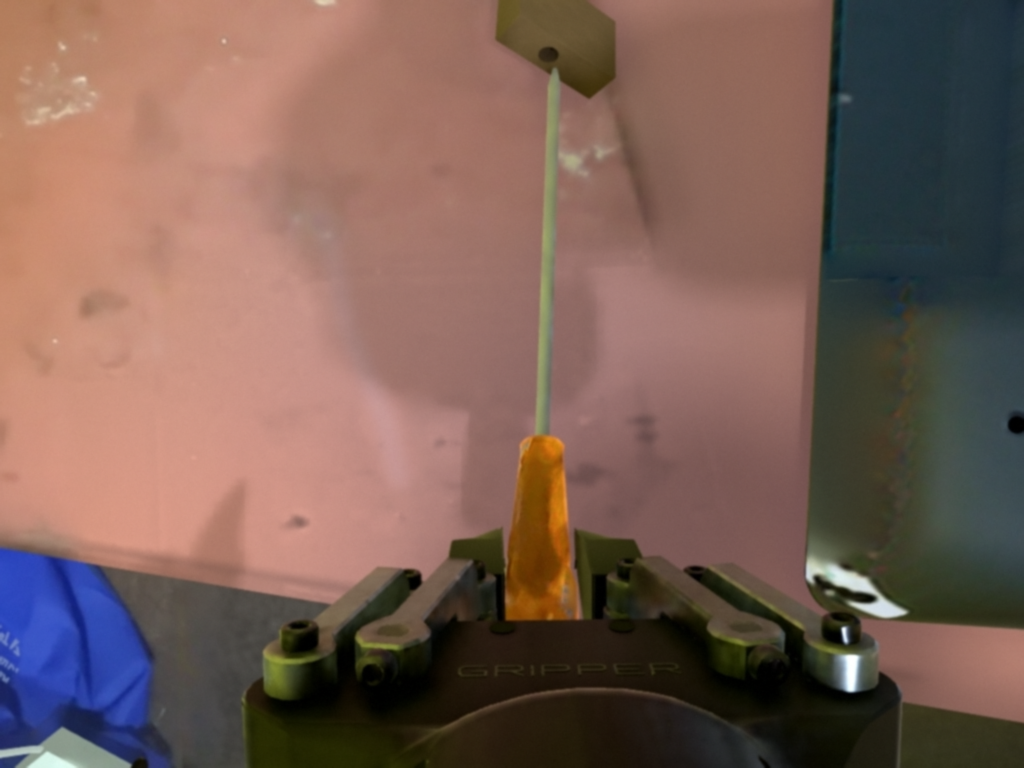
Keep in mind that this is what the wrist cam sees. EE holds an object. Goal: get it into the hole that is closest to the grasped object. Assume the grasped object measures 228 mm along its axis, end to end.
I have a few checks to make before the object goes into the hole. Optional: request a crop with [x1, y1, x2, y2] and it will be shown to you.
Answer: [510, 20, 630, 140]
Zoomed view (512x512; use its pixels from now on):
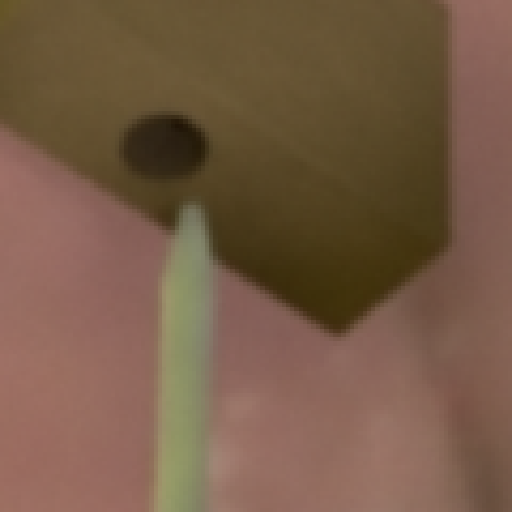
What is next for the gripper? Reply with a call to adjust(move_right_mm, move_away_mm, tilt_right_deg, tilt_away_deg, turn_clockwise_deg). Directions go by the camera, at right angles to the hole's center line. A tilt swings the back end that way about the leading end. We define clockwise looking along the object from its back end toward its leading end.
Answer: adjust(-2.5, 1.6, 0, -2, 0)
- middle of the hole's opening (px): [164, 148]
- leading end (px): [191, 210]
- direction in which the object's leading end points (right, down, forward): [0.05, -0.93, 0.38]
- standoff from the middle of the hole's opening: 8.4 mm
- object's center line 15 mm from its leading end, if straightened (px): [186, 350]
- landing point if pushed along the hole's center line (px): [194, 134]
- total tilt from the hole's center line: 1.7 degrees
